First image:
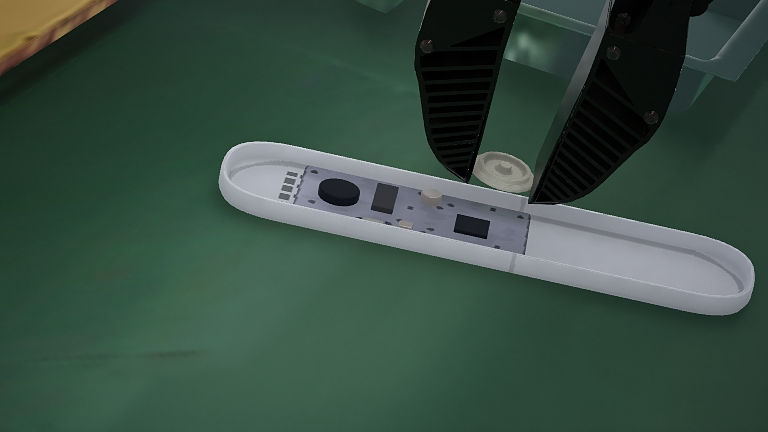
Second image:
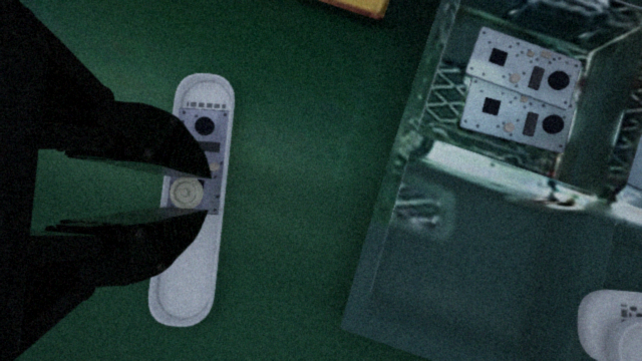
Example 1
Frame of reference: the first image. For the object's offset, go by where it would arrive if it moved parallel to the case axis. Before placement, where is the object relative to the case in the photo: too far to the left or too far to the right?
It's too far to the right.
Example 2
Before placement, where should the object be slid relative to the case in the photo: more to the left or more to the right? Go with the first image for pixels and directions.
It should be slid more to the left.
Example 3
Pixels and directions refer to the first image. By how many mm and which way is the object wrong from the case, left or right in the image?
1 mm right
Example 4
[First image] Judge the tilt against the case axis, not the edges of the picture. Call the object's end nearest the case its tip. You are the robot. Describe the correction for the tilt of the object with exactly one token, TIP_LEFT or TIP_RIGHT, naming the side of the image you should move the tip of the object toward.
TIP_RIGHT
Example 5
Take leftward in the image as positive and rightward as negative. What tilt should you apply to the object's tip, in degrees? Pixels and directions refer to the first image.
-5.5°
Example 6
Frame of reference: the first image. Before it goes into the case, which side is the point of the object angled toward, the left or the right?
It's angled toward the left.
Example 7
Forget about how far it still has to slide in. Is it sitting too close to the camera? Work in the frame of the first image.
No
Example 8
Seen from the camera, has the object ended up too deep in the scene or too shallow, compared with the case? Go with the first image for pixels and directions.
Too deep
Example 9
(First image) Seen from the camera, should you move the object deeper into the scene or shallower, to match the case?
Shallower
